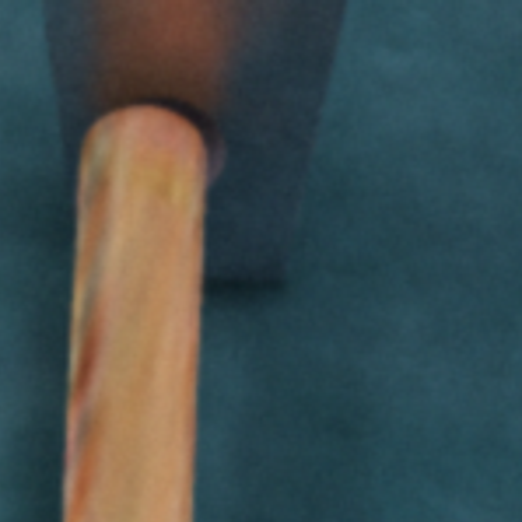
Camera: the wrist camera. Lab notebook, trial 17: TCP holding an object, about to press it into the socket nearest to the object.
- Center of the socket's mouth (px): [161, 153]
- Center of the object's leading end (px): [143, 151]
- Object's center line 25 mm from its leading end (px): [138, 265]
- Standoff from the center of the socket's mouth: 6.1 mm
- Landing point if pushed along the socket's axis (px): [145, 126]

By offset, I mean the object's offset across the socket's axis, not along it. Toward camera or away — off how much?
6.6 mm toward the camera.

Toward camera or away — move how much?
6.6 mm away from the camera.

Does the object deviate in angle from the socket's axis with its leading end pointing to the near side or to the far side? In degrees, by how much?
4.0 degrees to the near side

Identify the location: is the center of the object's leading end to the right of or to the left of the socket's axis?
Left
